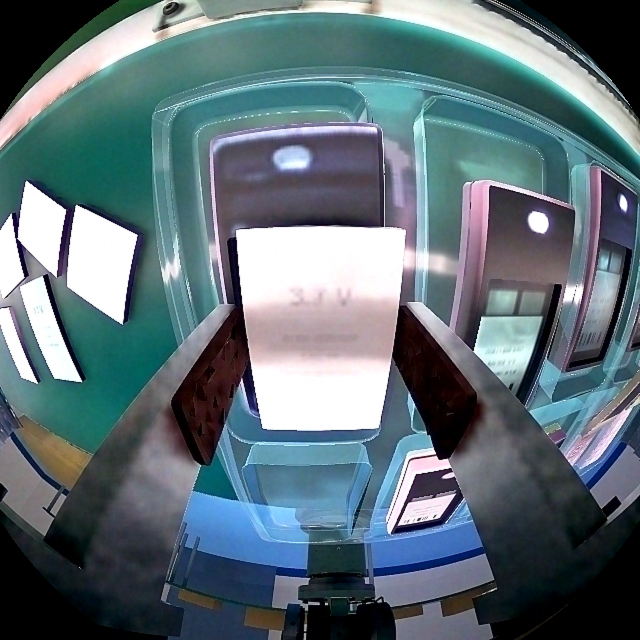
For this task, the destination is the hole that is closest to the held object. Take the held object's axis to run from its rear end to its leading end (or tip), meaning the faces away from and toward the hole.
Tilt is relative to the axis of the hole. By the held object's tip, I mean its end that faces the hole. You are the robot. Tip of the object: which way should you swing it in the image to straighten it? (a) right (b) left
a
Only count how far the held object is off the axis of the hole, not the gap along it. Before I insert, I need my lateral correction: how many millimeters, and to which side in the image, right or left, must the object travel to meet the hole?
5.7 mm, left
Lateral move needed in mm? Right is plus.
-5.7 mm
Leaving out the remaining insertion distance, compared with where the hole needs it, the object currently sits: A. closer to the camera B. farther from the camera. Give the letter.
A
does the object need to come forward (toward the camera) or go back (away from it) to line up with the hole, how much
back, 3.9 mm
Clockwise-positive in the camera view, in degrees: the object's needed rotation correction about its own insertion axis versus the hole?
-2°
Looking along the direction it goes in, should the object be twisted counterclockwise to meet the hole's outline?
Yes.
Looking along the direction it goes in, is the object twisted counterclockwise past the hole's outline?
No.
